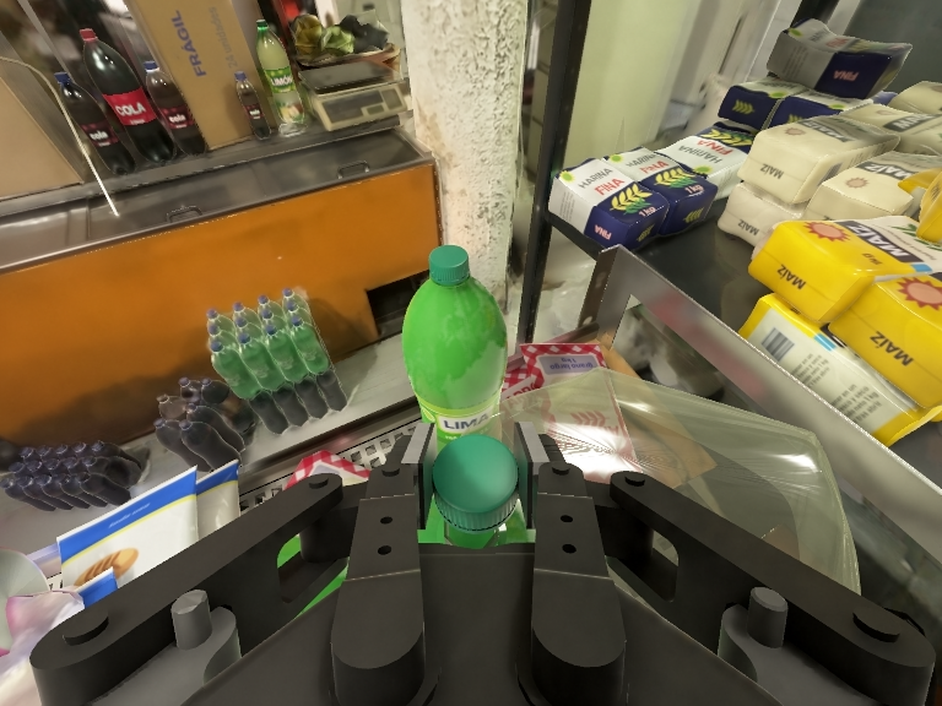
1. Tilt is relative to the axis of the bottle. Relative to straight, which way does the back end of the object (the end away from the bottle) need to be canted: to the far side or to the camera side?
Camera side
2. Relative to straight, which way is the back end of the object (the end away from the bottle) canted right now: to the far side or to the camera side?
Far side
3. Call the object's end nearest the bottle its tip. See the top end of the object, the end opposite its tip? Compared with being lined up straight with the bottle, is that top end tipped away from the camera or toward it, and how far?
Away from the camera, 4.4 degrees.
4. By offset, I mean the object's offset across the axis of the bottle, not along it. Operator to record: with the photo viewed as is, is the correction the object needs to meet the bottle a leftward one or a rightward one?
Leftward
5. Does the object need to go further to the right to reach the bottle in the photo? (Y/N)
N
